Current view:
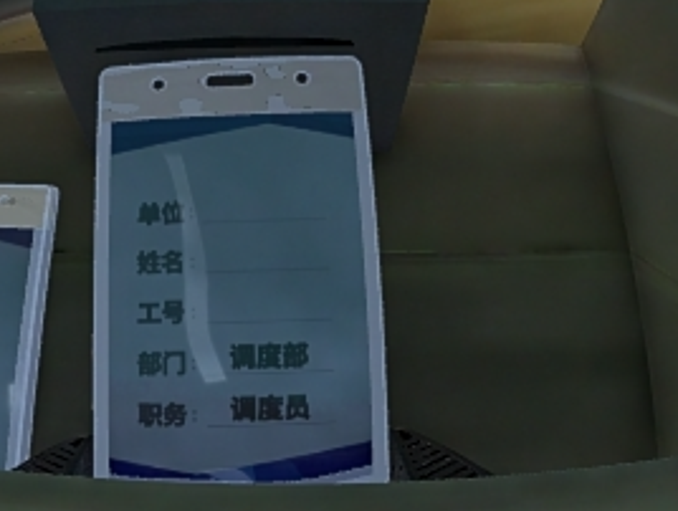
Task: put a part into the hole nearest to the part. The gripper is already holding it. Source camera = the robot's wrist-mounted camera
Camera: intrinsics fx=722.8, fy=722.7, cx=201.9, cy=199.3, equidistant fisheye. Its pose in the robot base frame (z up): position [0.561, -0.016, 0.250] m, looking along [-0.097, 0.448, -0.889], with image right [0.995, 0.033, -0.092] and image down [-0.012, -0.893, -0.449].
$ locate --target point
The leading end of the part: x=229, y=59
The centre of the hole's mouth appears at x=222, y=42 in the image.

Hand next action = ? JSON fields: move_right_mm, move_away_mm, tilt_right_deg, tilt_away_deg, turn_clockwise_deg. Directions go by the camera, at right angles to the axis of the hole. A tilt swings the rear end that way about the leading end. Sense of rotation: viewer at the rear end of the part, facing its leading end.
{"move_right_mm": -2.0, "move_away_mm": 0.3, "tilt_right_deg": -3, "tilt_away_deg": -11, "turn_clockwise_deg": 0}
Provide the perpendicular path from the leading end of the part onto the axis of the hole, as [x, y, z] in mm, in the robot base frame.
[-2.0, 0.0, -0.2]
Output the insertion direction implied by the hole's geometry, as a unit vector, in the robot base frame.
[0.00, 1.00, 0.00]
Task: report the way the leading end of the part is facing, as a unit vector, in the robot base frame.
[-0.03, 0.98, 0.20]
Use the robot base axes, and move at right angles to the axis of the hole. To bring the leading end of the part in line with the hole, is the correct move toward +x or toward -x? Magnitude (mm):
2.0 mm -x
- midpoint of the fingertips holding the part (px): x=241, y=419
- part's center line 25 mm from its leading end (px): x=232, y=142
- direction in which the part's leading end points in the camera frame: [-0.02, -0.96, 0.27]
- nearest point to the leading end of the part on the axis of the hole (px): x=222, y=60
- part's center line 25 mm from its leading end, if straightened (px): x=228, y=134
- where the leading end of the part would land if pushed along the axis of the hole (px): x=229, y=41
